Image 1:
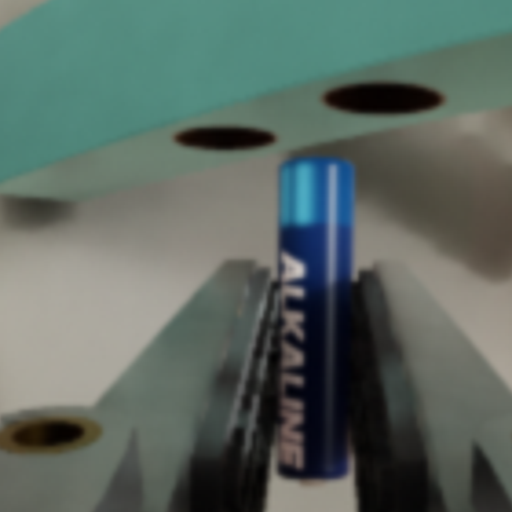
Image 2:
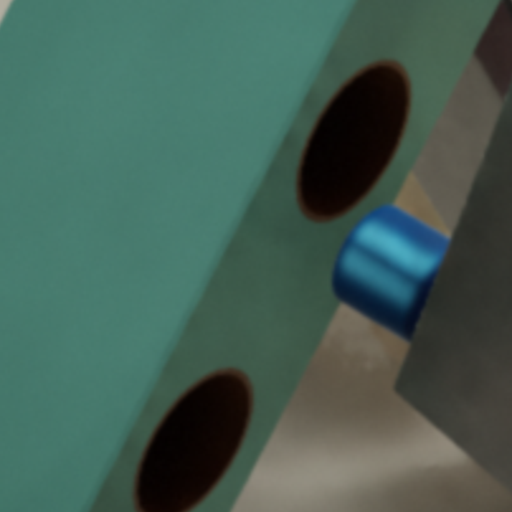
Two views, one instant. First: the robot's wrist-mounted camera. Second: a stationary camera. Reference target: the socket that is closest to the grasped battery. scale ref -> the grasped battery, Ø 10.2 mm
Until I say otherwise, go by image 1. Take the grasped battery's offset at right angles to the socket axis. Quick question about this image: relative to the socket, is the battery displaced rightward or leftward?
It's displaced leftward.
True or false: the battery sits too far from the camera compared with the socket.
True
